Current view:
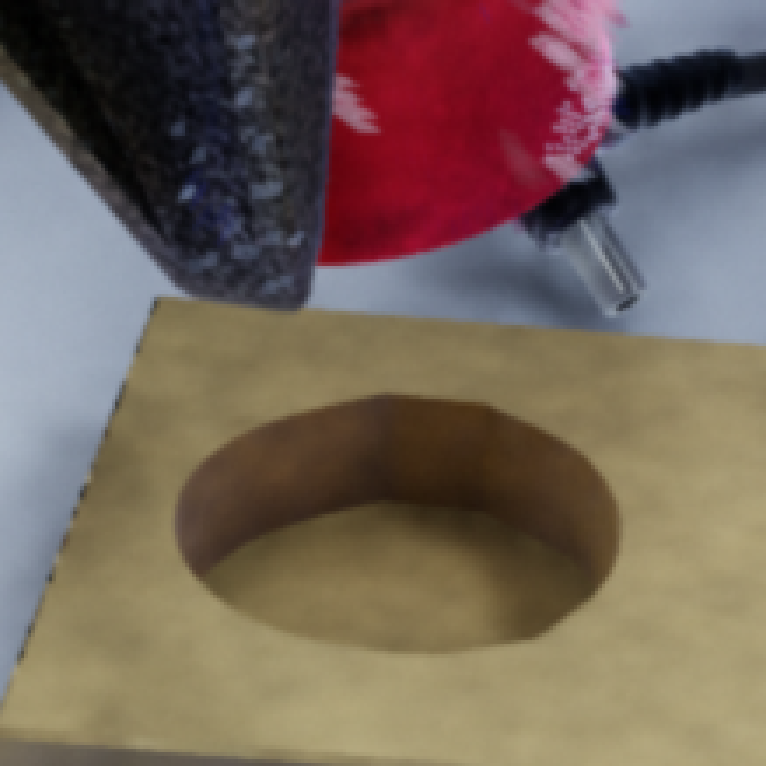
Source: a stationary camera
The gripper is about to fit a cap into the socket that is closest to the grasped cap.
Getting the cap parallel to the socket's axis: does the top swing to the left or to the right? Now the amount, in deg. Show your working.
Bottom at [411, 149]
10 mm back along its center line: [380, 20]
If it were straight, that would be at [413, 13]
The difference has a component of 33.5 px to the left
At about 14.73 px/mm, that's 33.5 / 14.73 = 2.3 mm
Its top leans asin(2.3 / 10) = 13° that way, so its bottom points to the right
Answer: right, 13°
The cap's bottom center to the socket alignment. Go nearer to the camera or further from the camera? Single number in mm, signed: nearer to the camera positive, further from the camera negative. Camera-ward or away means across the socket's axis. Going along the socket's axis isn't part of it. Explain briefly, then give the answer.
Bottom at [411, 149], socket at [405, 516]
Gap along the axis ≈ 31.6 mm
Pushed straight in, it lands at [404, 512]
Its miss has a component of 4.0 px further from the camera
Scale that way ≈ 7.26 px/mm
Offset = 4.0 / 7.26 = 0.6 mm
Answer: 0.6
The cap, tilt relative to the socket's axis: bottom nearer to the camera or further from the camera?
further
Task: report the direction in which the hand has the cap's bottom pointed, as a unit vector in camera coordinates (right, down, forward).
[0.16, 0.71, 0.69]
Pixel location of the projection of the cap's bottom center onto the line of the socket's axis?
[411, 152]
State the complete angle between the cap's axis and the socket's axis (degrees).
14°
